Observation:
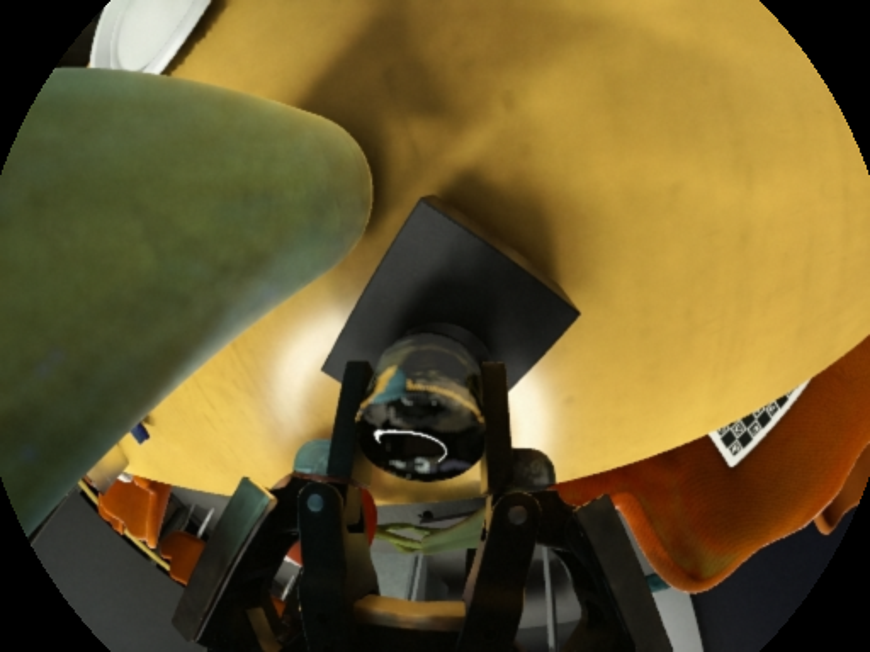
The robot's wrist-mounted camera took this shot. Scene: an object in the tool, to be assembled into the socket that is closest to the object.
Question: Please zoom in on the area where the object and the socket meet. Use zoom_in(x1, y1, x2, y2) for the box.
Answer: zoom_in(350, 290, 600, 540)
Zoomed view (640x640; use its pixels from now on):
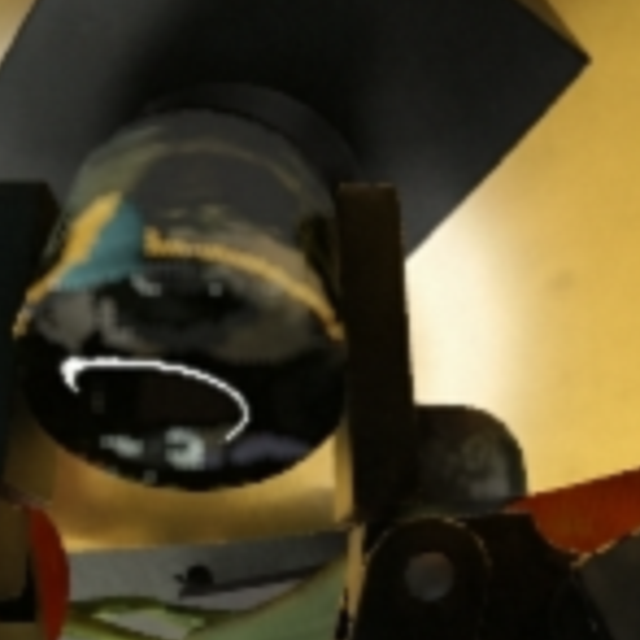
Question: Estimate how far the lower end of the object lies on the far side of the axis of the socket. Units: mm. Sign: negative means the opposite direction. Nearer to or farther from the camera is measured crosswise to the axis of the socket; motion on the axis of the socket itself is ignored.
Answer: 0.6
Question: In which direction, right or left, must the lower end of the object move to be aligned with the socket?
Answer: right
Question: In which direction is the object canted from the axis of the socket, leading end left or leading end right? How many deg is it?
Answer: 4.0 degrees left
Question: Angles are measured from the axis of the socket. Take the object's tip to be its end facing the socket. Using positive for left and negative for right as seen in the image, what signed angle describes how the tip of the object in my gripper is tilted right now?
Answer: 4.0°
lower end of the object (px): (201, 220)
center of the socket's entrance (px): (232, 203)
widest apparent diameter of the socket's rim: 264 px
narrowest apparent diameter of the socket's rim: 219 px
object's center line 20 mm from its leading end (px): (191, 315)
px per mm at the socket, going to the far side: 5.8
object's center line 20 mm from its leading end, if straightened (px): (179, 313)
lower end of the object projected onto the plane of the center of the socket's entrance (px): (206, 201)
